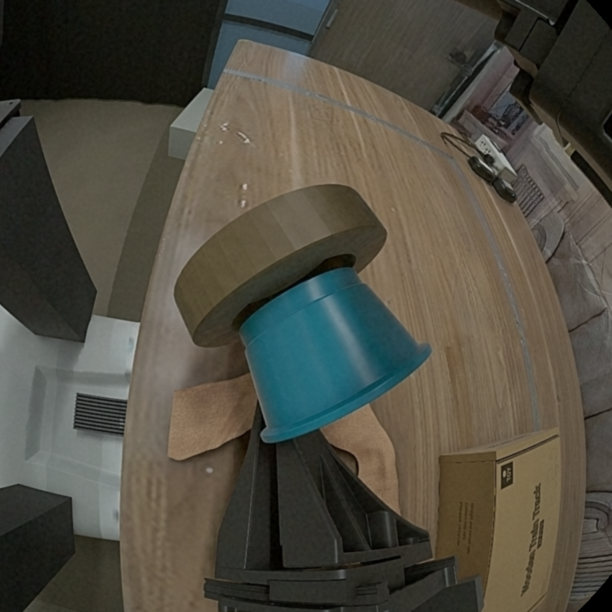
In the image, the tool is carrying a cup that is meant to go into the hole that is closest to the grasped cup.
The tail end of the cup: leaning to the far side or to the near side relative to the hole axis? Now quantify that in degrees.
1 deg to the near side

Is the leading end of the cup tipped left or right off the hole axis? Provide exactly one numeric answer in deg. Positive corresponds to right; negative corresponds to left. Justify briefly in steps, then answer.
Leading end at (298, 304)
30 mm back along its center line: (333, 368)
If it were straight, that would be at (334, 367)
The difference has a component of 1.1 px left
At about 2.49 px/mm, that's 1.1 / 2.49 = 0.4 mm
Its tail end leans asin(0.4 / 30) = 1° that way, so its leading end points right
So: 1

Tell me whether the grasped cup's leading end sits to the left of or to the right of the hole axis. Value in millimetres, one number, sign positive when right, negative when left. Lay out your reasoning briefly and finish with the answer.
Leading end at (298, 304), hole at (295, 295)
Gap along the axis ≈ 4.5 mm
Pushed straight in, it lands at (293, 295)
Its miss has a component of 1.8 px left
Scale that way ≈ 2.36 px/mm
Offset = 1.8 / 2.36 = 0.8 mm
So: -0.8
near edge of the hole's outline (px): (285, 278)
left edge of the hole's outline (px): (234, 331)
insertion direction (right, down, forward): [-0.47, -0.85, 0.24]
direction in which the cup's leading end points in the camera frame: [-0.45, -0.85, 0.26]
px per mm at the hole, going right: 2.3
